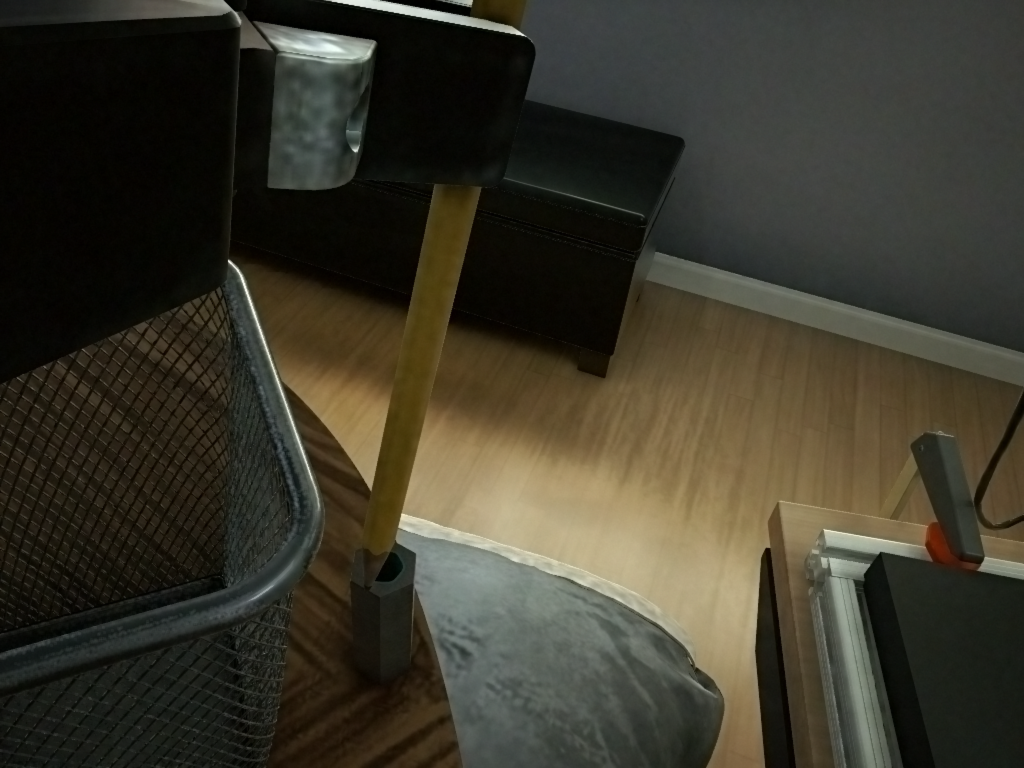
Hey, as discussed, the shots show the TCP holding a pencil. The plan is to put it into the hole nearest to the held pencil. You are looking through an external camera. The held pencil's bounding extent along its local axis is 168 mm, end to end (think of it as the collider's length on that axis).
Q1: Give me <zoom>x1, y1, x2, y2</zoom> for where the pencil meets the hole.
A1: <zoom>270, 500, 450, 680</zoom>
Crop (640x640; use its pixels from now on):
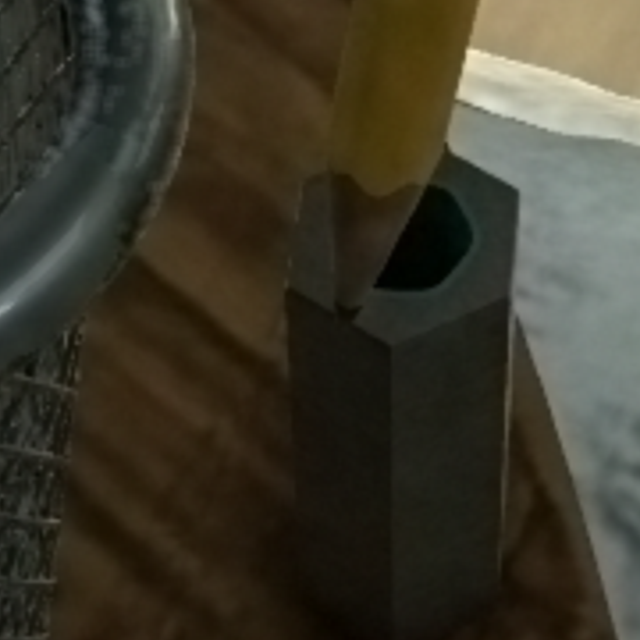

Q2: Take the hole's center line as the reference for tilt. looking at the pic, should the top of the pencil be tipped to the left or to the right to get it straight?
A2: left

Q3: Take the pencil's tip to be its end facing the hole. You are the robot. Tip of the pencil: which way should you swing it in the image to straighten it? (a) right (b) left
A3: a

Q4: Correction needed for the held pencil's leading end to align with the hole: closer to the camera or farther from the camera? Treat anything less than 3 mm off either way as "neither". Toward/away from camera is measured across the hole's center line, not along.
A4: Farther

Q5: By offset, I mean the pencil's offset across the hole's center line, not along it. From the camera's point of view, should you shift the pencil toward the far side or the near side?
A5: The far side

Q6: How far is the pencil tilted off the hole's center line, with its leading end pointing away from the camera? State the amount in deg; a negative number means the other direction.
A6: -5

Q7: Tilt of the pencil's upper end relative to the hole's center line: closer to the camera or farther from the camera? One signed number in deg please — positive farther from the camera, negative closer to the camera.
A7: 5
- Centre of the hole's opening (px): (404, 236)
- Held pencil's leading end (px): (343, 322)
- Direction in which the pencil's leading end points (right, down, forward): [-0.25, 0.79, 0.56]
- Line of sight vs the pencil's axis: 38°
